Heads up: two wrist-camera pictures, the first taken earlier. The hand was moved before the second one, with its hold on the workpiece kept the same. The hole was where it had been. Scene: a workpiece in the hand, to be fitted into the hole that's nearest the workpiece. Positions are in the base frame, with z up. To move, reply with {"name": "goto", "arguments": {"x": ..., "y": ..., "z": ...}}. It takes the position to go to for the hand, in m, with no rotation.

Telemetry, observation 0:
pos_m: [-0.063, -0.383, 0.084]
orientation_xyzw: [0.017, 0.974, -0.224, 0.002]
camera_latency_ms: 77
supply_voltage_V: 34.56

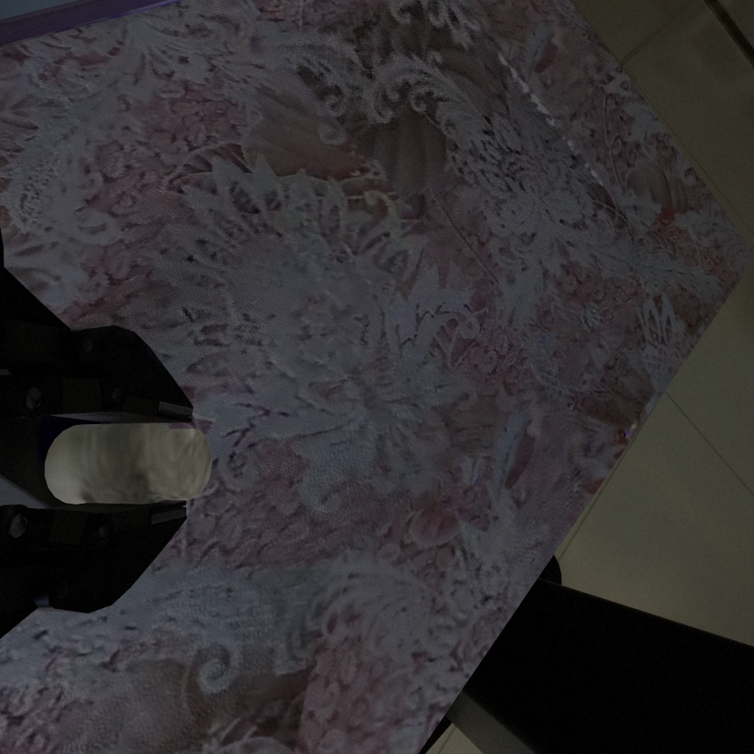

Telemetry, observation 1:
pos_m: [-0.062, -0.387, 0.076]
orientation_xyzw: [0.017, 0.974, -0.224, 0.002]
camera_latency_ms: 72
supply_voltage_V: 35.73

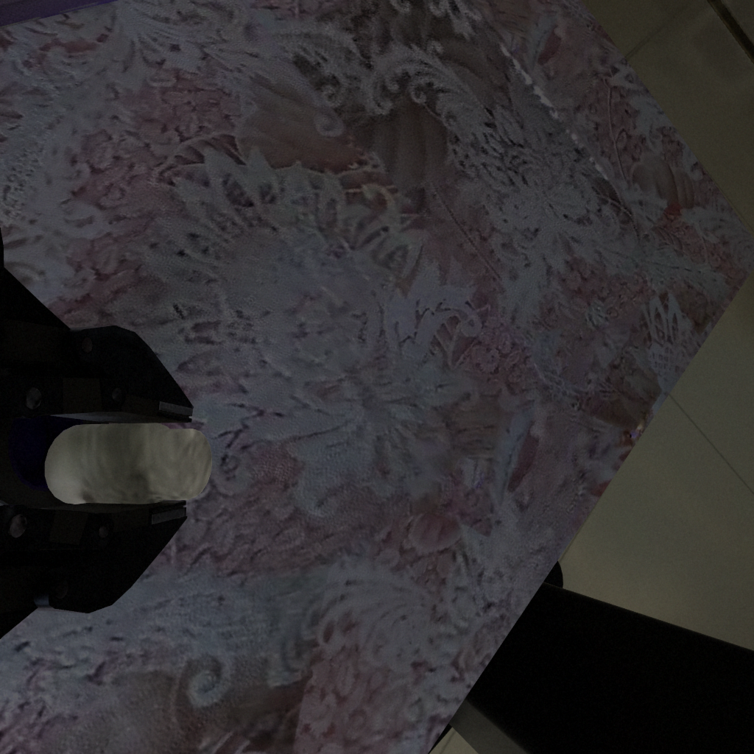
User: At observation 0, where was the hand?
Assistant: [-0.063, -0.383, 0.084]
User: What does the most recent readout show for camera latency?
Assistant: 72 ms
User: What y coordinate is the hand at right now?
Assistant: -0.387
